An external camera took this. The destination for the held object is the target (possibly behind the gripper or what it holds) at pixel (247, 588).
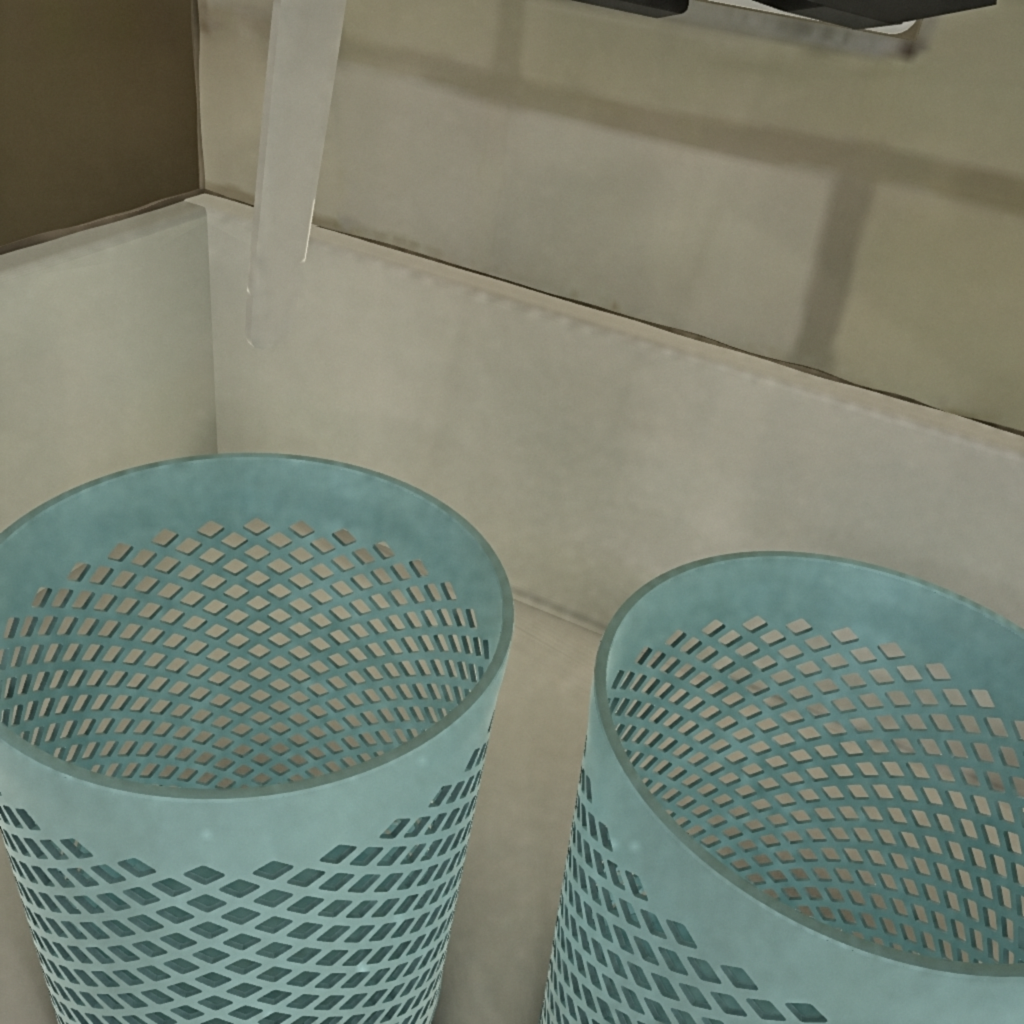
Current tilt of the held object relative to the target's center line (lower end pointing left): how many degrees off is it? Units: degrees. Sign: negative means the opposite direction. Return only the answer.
7
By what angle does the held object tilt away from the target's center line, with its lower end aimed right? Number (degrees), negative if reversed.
-7
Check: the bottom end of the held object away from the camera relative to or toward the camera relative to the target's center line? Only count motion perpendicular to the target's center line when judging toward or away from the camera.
away
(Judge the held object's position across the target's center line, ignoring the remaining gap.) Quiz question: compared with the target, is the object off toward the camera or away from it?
Away from it
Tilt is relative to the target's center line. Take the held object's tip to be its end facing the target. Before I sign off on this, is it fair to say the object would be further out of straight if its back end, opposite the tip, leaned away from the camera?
No
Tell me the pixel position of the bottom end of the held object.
[266, 345]
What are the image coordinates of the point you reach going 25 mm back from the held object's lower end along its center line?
[284, 218]
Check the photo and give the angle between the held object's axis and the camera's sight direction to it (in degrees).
62 degrees
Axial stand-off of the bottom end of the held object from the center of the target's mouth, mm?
27.8 mm
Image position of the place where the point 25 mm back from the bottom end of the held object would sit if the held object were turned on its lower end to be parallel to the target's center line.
[264, 212]
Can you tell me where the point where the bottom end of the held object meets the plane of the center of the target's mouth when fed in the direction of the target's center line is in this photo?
[268, 473]
